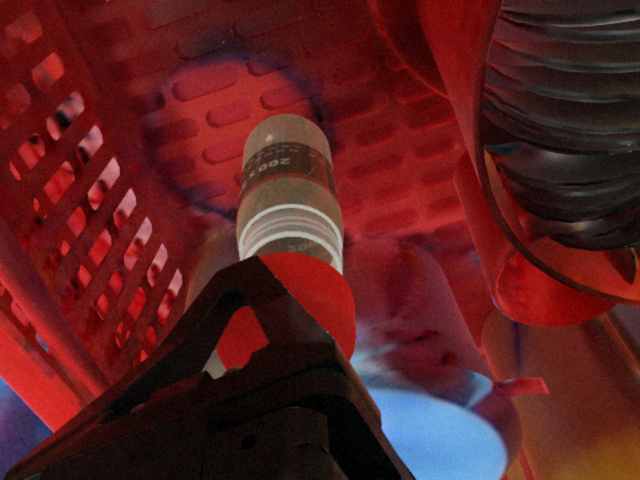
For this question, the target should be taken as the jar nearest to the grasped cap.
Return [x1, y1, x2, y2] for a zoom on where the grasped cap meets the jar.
[180, 180, 370, 370]
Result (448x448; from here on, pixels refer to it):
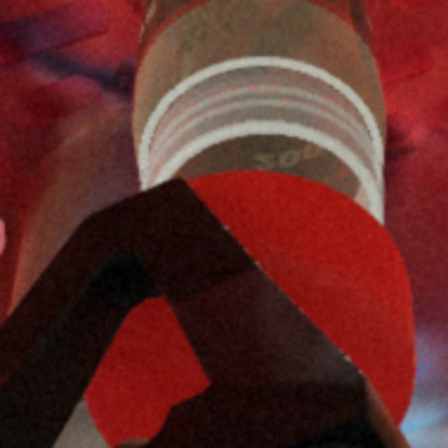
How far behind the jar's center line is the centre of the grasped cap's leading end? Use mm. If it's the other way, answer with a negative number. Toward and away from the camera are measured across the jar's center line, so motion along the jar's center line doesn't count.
-0.3
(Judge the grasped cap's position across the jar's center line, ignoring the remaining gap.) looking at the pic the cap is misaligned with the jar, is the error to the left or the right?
to the left
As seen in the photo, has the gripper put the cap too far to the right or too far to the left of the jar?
It has put it too far to the left.
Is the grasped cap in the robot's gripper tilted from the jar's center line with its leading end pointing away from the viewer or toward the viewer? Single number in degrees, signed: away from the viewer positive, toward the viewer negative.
0
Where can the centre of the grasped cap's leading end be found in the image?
(249, 302)
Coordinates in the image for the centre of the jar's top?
(264, 225)
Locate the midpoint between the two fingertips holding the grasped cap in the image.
(225, 337)
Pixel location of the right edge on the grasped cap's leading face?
(411, 298)
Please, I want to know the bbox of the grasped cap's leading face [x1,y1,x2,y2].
[87, 170, 410, 420]
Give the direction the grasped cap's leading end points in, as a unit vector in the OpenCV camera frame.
[-0.04, -0.55, 0.84]
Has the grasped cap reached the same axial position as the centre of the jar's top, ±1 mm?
No
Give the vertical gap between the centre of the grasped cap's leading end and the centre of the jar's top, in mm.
17.4 mm
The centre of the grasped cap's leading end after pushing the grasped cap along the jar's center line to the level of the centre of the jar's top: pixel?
(247, 224)
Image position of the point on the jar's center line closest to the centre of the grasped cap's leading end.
(267, 303)
